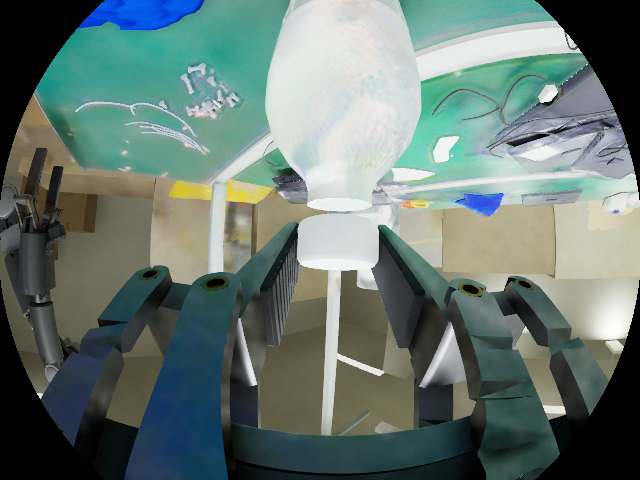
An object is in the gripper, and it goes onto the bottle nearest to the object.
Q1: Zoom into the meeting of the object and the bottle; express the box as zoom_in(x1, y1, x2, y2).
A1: zoom_in(290, 180, 410, 300)
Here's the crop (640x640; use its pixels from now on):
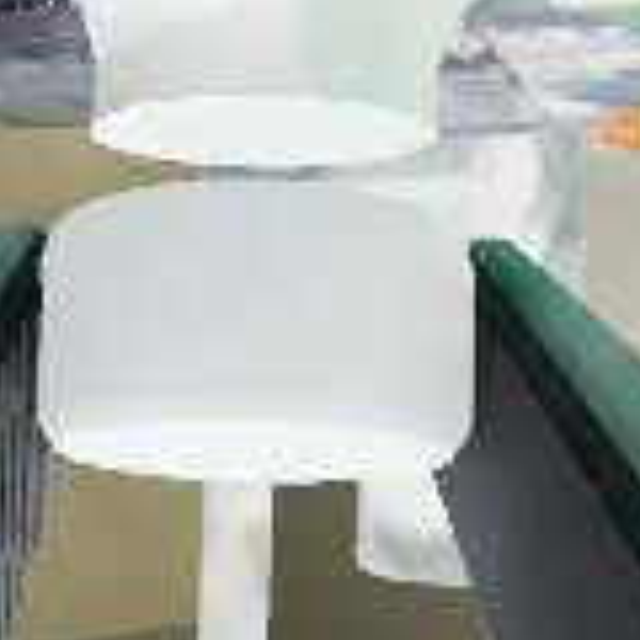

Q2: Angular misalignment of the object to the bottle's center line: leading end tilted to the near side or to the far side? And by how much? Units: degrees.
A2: far side, 12°

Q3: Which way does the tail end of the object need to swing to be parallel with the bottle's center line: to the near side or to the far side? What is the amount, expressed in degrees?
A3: far side, 12°

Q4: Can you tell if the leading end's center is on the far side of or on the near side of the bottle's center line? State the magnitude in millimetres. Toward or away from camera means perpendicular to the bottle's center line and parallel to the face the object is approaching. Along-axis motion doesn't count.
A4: Can't tell exactly from this view: somewhere between 6 mm to the near side and 4 mm to the far side. A closer look or another angle would help.

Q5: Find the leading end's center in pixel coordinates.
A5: (257, 255)

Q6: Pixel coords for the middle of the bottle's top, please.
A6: (263, 135)

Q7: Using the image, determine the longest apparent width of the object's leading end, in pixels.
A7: 424 px

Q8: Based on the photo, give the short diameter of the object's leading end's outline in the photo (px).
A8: 134 px

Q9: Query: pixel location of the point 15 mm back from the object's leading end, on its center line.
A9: (253, 432)

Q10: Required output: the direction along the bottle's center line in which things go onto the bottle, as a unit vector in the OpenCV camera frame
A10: [0.03, -1.00, 0.05]

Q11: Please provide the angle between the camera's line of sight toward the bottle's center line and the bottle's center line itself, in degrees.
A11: 78°

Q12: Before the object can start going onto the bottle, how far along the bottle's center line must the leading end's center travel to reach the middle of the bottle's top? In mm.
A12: 11 mm

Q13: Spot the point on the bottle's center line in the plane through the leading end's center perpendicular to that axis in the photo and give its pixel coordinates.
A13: (261, 258)

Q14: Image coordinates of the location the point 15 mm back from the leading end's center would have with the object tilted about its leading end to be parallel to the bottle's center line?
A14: (253, 434)
